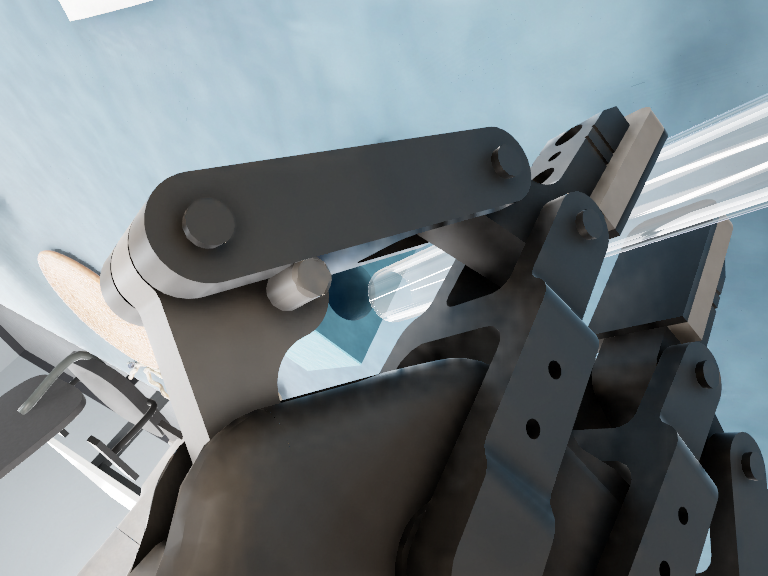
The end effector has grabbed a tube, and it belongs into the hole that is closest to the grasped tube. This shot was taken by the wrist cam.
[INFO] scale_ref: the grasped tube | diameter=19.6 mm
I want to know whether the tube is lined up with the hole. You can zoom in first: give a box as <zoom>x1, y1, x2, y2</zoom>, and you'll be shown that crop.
<zoom>280, 170, 500, 390</zoom>
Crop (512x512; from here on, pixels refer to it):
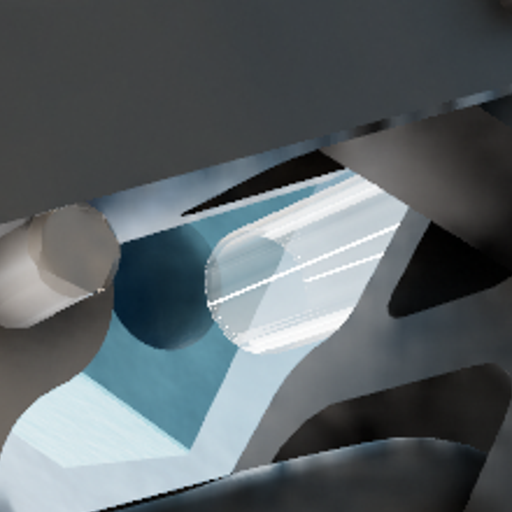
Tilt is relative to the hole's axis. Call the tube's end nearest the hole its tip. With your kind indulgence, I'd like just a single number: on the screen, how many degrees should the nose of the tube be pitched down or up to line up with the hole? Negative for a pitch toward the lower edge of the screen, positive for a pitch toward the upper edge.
+4°
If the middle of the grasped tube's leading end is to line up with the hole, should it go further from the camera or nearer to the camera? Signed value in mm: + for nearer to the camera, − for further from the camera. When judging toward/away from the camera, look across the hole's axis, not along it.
14.6
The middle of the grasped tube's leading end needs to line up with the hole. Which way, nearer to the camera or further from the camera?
Nearer
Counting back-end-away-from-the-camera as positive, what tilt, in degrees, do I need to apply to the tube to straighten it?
2 degrees
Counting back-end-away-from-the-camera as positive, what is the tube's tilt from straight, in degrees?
-2 degrees
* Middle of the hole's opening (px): (165, 281)
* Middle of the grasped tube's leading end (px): (258, 291)
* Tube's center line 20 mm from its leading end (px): (337, 260)
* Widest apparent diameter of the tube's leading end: 129 px
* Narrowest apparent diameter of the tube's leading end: 103 px
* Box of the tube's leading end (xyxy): [203, 228, 311, 354]
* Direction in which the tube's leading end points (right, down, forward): [-0.55, 0.22, 0.81]
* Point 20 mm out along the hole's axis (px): (245, 258)
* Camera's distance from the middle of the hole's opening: 20.6 cm
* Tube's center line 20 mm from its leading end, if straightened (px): (343, 269)
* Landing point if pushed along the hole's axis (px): (250, 293)
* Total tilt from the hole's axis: 4°
